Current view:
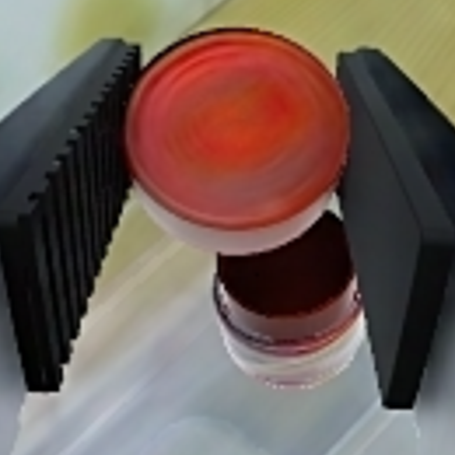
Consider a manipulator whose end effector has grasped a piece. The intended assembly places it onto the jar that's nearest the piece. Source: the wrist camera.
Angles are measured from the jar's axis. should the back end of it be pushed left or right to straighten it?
left

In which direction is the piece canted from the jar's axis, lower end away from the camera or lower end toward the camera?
away

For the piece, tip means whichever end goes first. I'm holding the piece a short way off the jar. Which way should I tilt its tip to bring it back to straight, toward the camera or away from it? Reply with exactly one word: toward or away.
toward

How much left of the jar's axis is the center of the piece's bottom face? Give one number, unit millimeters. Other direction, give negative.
6

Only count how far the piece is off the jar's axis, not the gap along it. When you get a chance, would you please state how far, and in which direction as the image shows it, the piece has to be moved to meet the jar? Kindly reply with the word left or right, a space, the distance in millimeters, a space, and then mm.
right 6 mm

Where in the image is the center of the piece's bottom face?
[235, 153]

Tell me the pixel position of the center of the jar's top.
[286, 255]

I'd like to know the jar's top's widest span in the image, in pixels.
142

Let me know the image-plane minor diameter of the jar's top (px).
119

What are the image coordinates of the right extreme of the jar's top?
[357, 245]

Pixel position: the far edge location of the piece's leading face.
[225, 64]

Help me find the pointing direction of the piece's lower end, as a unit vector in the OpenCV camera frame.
[0.02, 0.22, 0.97]

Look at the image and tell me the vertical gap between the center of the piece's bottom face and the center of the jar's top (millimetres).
31

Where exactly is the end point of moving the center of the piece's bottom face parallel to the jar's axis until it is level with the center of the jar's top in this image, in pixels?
[254, 259]

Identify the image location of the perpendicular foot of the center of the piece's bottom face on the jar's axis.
[274, 148]
